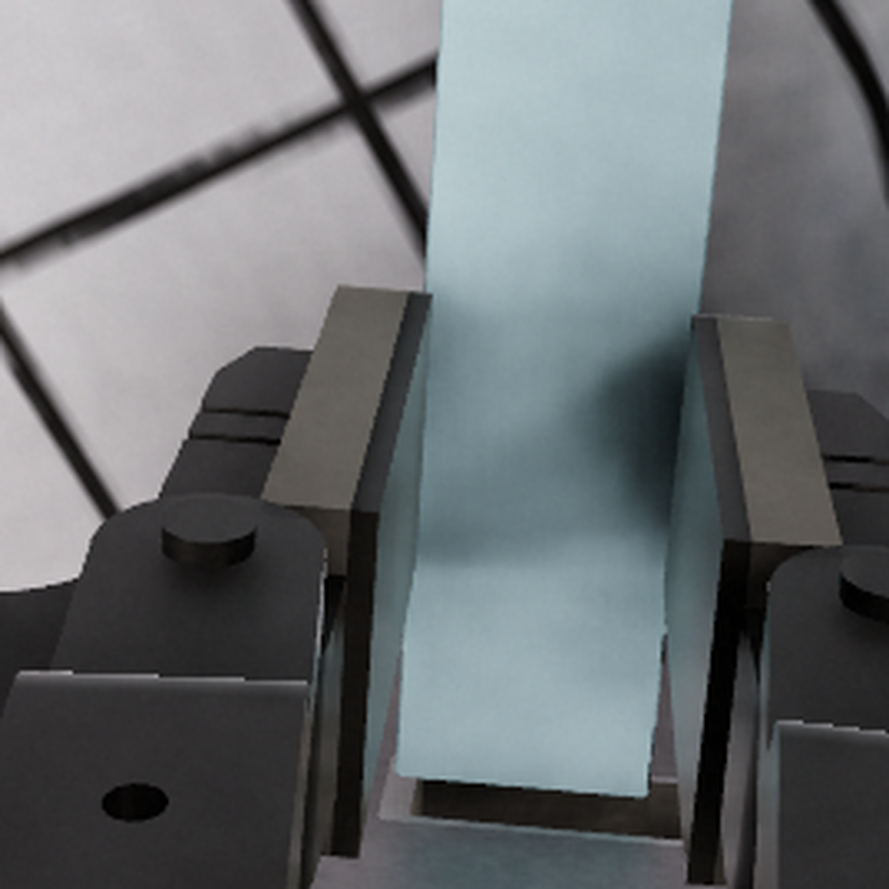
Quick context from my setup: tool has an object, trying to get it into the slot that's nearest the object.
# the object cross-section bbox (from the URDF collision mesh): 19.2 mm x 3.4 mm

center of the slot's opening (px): (565, 801)
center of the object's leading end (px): (522, 773)
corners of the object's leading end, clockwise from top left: (399, 748), (648, 770), (648, 798), (394, 775)
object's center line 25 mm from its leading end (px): (546, 484)
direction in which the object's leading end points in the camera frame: [-0.08, 0.93, 0.35]
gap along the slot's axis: 2.1 mm
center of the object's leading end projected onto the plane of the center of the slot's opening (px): (520, 796)
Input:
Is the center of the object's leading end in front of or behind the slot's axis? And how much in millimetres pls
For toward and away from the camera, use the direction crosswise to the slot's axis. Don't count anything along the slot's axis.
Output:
0.2 mm behind
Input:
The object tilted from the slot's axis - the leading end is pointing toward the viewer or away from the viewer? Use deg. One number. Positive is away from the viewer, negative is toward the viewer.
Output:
3
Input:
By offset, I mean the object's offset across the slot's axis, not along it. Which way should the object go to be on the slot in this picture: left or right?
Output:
right
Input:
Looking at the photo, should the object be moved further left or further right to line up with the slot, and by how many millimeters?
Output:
Further right, 3.4 mm
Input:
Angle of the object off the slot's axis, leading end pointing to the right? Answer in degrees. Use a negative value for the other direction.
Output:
-1
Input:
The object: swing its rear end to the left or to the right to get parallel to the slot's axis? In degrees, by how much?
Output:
1 deg left
